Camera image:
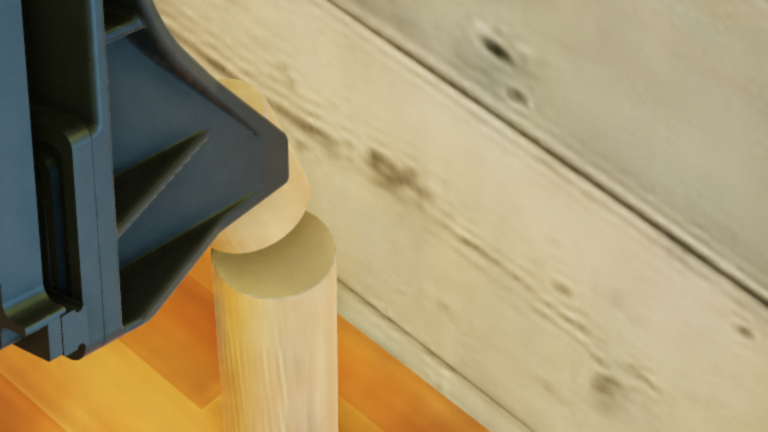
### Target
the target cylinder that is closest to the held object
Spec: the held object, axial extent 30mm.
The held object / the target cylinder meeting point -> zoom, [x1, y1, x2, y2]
[130, 70, 460, 400]
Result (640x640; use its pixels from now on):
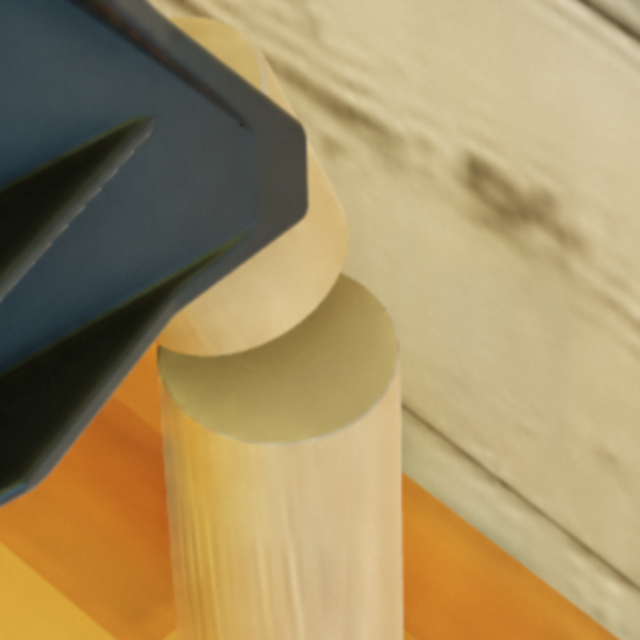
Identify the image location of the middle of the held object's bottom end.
[235, 259]
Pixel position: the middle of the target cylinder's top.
[278, 349]
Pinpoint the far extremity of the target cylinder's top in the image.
[273, 257]
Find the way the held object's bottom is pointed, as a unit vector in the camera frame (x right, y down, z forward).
[0.29, 0.59, 0.75]
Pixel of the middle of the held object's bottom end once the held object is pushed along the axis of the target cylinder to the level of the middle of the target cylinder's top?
[238, 310]
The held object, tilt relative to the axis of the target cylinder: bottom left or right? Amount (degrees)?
17° right
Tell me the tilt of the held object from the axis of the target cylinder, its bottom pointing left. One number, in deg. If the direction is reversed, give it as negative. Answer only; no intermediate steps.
-17
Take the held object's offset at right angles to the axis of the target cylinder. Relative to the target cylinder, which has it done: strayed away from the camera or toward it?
away
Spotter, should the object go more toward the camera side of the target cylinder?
Yes
